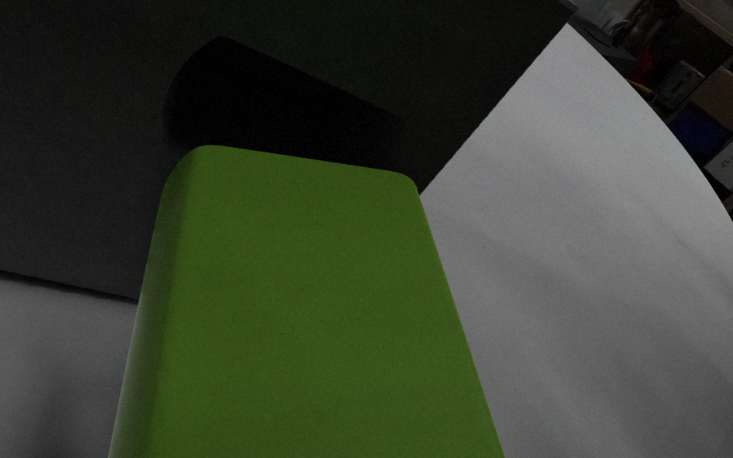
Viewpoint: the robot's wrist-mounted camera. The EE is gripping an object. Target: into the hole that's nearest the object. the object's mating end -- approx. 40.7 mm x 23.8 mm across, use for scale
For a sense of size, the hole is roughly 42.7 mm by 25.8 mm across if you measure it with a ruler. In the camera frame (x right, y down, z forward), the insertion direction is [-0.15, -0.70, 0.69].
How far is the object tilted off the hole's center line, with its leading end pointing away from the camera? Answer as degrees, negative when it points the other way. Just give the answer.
-4
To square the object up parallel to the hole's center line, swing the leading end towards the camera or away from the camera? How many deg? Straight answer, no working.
Away, 4°
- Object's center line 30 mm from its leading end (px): (305, 404)
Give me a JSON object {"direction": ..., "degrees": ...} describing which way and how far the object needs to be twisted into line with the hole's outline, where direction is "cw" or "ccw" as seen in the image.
{"direction": "cw", "degrees": 14}
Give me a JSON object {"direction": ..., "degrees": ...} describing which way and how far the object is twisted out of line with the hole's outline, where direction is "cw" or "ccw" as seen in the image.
{"direction": "ccw", "degrees": 14}
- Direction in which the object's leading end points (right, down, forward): [-0.14, -0.75, 0.65]
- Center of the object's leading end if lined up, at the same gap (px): (294, 215)
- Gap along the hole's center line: 19 mm
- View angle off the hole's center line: 36°
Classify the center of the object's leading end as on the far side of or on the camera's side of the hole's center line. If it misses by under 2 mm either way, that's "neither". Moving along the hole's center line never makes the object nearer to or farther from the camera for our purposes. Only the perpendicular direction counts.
neither
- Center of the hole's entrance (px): (289, 139)
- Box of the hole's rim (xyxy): [161, 40, 407, 212]
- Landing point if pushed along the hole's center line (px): (287, 137)
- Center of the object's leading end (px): (293, 213)
